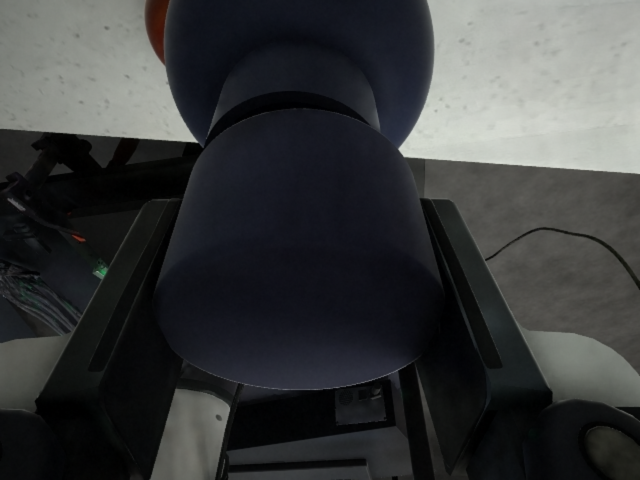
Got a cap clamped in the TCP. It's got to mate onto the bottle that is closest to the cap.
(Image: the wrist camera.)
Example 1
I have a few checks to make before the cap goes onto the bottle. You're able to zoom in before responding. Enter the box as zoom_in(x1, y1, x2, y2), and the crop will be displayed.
zoom_in(70, 0, 430, 360)
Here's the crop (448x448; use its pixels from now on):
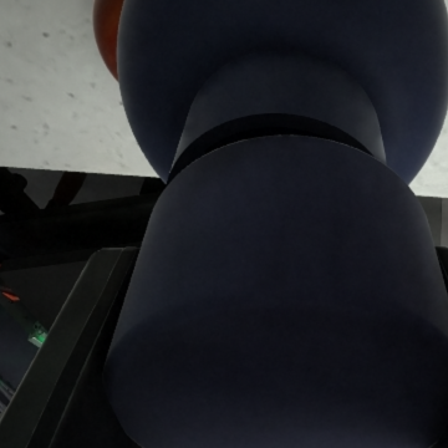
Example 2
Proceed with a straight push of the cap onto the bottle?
No. Shift the cap 2 mm to the left and 2 mm nearer to the camera. Then slide it straight on.
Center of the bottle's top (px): (280, 220)
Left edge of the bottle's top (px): (163, 214)
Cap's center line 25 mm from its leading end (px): (288, 398)
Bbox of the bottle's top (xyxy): [163, 113, 394, 297]
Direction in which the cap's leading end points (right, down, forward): [-0.02, -0.74, 0.67]
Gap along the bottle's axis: 7 mm
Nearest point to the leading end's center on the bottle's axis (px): (278, 248)
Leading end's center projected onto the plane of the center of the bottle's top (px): (291, 228)
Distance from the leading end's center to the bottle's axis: 2 mm
